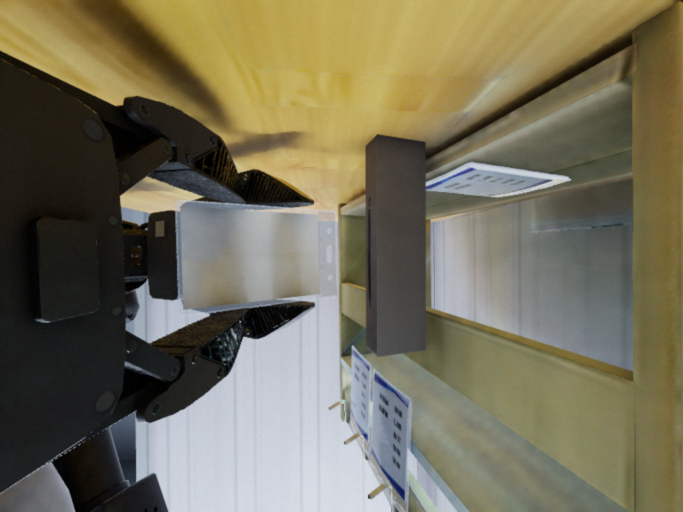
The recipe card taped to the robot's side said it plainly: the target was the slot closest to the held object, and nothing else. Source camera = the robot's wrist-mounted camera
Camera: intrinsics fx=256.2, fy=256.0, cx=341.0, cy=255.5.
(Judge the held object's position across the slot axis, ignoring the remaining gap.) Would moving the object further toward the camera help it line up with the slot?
Yes
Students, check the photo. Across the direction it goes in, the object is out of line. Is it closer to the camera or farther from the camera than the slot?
Farther
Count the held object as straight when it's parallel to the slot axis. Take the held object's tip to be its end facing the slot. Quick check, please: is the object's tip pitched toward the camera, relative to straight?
No
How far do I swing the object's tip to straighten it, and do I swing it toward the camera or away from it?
12°, toward the camera
